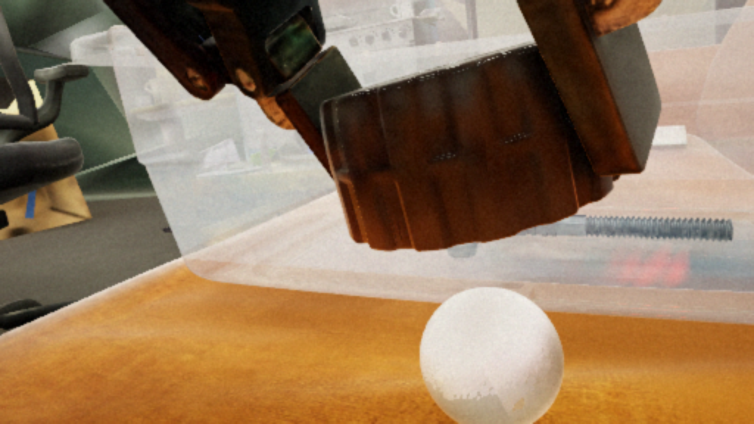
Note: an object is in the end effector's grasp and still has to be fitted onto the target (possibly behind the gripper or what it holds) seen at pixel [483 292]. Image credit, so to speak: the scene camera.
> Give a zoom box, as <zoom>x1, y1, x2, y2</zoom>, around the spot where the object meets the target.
<zoom>350, 0, 740, 390</zoom>
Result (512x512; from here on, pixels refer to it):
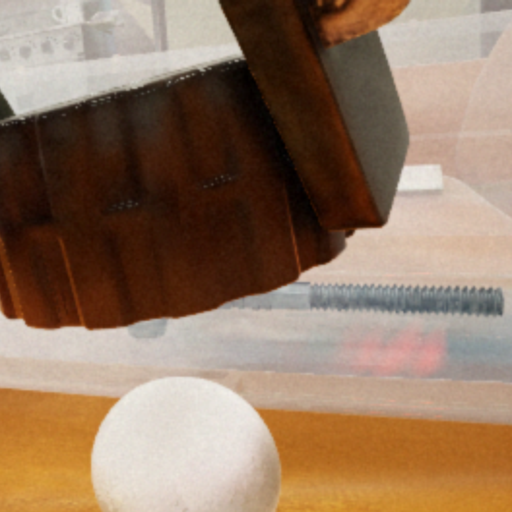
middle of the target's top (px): (175, 384)
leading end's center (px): (166, 264)
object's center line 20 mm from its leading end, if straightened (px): (156, 150)
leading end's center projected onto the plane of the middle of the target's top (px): (179, 398)
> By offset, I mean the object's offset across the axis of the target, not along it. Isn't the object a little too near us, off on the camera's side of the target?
Yes
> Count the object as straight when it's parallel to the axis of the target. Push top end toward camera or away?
away
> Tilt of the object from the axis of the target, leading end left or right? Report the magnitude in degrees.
right, 7.4°
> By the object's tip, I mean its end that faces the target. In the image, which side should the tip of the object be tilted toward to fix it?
Left
